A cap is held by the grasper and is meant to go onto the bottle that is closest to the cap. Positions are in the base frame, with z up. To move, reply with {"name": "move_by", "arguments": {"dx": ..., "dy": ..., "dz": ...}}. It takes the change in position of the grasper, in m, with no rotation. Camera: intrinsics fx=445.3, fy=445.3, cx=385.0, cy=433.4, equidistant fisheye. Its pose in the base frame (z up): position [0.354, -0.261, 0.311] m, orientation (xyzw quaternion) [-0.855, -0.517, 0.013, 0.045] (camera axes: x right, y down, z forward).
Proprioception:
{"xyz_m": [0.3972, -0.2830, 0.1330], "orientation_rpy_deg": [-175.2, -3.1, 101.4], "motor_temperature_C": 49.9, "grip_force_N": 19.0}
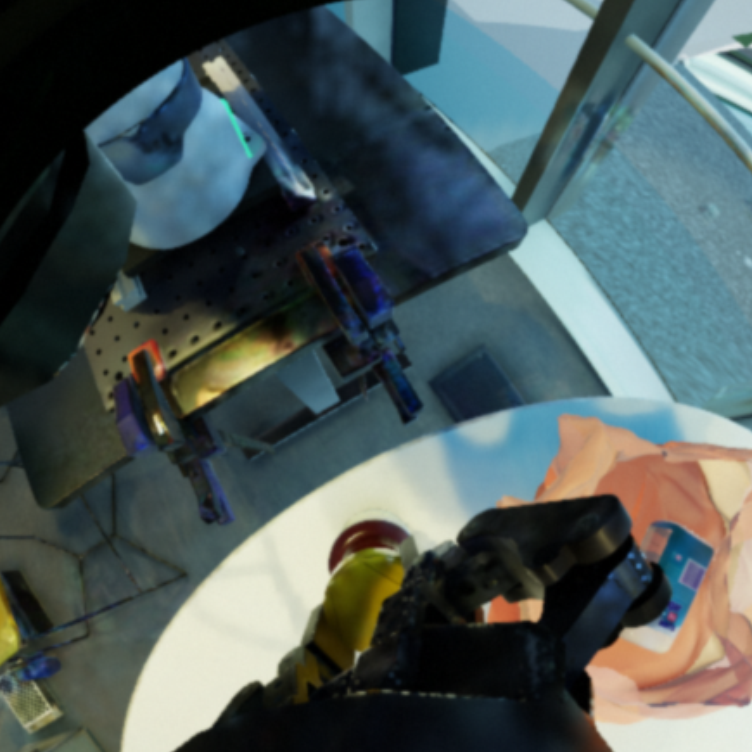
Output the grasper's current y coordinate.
-0.2830 m

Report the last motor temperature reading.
49.9 C

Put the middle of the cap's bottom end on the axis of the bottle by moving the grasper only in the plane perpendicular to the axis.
{"name": "move_by", "arguments": {"dx": -0.0005, "dy": -0.0003, "dz": 0.0000}}
